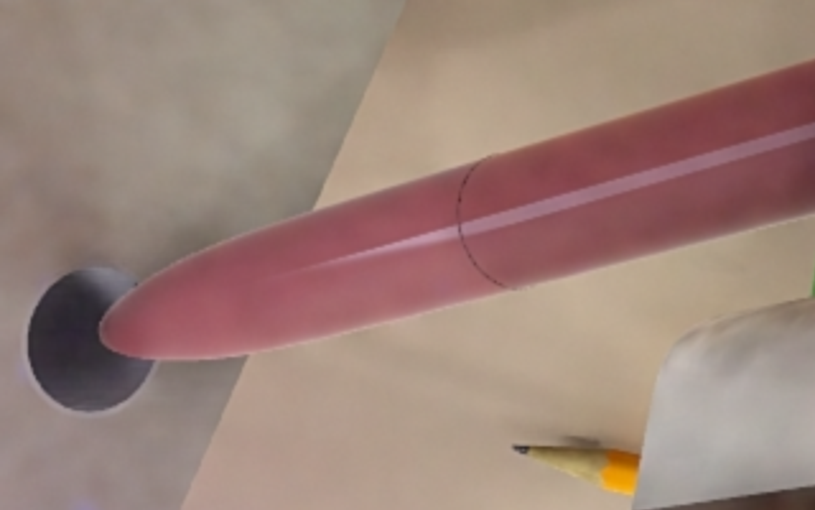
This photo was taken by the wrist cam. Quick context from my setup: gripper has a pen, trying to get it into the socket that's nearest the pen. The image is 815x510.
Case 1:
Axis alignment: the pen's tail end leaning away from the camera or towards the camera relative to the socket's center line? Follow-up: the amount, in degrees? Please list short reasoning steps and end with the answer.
If it were straight, the pen would be seen about 33° from end-on
It's seen about 31° from end-on
Its tail end leans 33 - 31 = 2° towards the camera, so its leading end points away from the camera
Answer: Towards, 2°
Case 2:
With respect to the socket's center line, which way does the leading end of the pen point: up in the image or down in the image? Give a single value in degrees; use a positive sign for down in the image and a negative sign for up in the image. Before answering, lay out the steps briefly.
Leading end at [114, 331]
50 mm back along its center line: [470, 232]
If it were straight, that would be at [498, 322]
The difference has a component of 89.6 px up in the image
At about 13.26 px/mm, that's 89.6 / 13.26 = 6.8 mm
Its tail end leans asin(6.8 / 50) = 8° that way, so its leading end points down in the image
Answer: 8
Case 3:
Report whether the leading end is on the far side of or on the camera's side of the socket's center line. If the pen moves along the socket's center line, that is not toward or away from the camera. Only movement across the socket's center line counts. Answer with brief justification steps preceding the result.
Leading end at [114, 331], socket at [94, 339]
Gap along the axis ≈ 0.9 mm
Pushed straight in, it lands at [109, 331]
Its miss has a component of 14.4 px away from the camera
Scale that way ≈ 10.19 px/mm
Offset = 14.4 / 10.19 = 1.4 mm
Answer: Far side
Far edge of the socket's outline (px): [158, 337]
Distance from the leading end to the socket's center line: 1.5 mm
